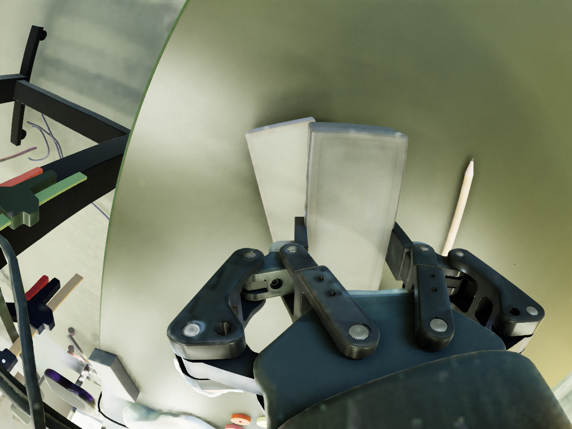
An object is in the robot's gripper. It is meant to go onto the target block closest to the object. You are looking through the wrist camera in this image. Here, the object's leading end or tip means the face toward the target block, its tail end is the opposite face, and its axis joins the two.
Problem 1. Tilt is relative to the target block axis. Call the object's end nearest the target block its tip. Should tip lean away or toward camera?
away
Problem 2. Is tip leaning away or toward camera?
toward
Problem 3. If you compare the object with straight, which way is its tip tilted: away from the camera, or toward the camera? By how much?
Toward the camera, 2 degrees
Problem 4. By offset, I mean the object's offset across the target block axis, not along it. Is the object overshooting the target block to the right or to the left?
right
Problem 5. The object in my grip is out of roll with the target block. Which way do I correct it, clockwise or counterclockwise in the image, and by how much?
Counterclockwise, by 13°.
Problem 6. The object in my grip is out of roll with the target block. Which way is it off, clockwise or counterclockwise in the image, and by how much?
Clockwise, by 13°.
